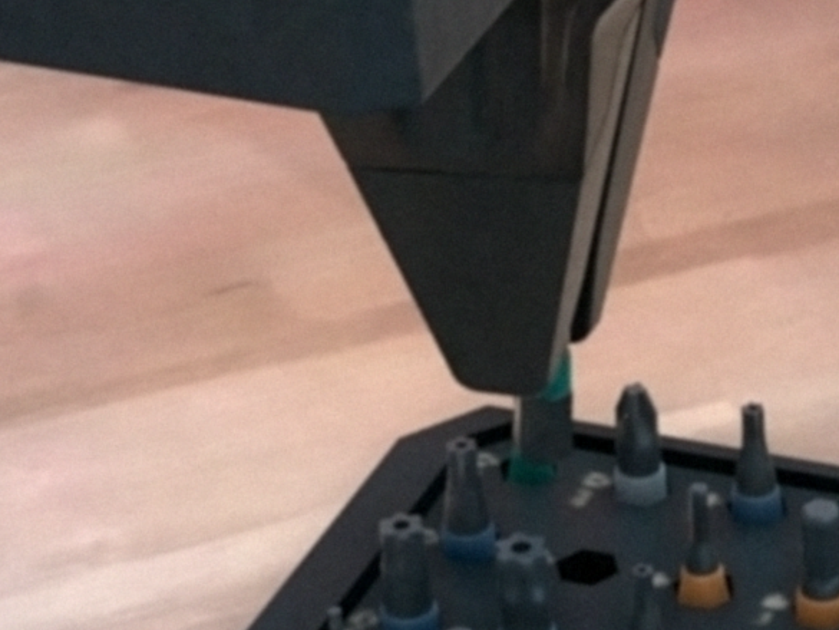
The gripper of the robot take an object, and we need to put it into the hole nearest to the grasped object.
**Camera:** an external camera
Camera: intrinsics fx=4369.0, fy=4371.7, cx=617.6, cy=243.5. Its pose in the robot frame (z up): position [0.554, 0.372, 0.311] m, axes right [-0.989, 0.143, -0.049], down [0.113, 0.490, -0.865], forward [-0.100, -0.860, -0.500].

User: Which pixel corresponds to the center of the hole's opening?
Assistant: [587, 567]

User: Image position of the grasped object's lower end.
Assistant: [543, 453]

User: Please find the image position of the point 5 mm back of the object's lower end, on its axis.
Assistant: [544, 417]

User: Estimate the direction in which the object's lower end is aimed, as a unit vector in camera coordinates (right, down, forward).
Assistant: [-0.02, 0.86, 0.51]

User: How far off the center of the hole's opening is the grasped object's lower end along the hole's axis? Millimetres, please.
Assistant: 13.4 mm

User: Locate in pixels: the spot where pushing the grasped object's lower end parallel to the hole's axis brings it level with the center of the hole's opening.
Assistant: [550, 547]

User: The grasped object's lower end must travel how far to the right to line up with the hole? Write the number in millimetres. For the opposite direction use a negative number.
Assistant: +4.3

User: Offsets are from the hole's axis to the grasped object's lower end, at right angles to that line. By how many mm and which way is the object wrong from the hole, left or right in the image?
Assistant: 4.3 mm left

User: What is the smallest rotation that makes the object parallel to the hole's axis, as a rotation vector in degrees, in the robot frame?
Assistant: [1, 4, 0]

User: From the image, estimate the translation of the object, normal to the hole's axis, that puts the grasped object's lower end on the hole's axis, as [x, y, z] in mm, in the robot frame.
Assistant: [-3.8, 5.2, 0.0]

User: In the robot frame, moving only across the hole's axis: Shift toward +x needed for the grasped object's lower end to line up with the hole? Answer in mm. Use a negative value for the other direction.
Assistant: -3.8

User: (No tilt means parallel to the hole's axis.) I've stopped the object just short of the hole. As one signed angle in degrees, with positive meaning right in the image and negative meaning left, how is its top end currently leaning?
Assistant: 4°

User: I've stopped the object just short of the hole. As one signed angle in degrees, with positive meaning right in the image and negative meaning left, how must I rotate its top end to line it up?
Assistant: -4°

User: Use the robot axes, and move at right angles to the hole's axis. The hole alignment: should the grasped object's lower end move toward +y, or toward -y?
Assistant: +y

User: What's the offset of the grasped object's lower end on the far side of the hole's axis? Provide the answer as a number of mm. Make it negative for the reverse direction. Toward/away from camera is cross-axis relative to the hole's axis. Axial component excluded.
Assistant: +4.8

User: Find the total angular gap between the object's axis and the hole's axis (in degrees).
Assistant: 4 degrees
